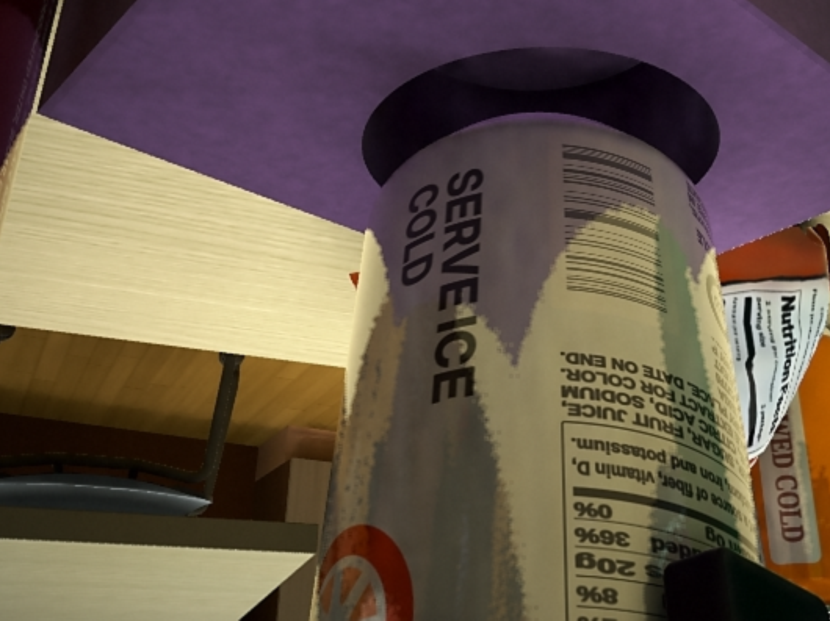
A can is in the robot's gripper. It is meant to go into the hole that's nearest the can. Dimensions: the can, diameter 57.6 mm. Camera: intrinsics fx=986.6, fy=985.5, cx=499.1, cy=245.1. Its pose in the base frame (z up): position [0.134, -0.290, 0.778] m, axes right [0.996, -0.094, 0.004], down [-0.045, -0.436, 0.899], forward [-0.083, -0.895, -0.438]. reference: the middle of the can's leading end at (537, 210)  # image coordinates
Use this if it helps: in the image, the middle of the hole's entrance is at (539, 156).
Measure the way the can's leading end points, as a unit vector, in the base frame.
[0.00, -0.25, -0.97]
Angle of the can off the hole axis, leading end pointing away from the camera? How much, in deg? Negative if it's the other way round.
14.7
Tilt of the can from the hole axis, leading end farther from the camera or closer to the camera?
Farther
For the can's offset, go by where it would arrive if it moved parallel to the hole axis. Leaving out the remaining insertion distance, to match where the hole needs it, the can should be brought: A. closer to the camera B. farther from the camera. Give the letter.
A
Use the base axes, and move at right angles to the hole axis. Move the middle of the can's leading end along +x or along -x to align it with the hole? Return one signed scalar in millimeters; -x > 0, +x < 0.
-1
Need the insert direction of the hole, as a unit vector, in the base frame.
[0.00, 0.00, -1.00]
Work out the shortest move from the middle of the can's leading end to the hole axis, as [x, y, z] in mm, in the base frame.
[0.8, 3.6, 0.0]
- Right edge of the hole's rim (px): (718, 151)
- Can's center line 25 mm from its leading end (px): (538, 326)
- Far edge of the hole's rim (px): (541, 235)
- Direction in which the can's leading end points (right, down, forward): [0.02, -0.76, 0.65]
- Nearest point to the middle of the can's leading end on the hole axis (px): (540, 200)
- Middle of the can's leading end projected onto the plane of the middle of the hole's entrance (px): (536, 166)
